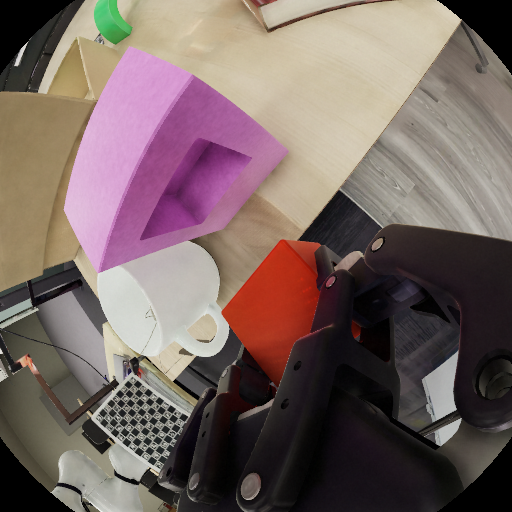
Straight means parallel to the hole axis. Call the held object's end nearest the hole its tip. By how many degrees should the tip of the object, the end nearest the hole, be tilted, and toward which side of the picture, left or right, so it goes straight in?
3° to the left
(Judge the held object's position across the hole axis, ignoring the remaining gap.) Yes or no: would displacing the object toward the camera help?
Yes
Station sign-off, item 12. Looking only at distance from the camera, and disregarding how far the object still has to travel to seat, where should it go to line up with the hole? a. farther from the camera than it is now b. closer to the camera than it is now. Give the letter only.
b
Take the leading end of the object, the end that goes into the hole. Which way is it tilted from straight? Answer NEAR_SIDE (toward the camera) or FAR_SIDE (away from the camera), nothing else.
FAR_SIDE
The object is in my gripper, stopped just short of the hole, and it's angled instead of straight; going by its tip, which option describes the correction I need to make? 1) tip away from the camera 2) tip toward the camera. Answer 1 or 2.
2
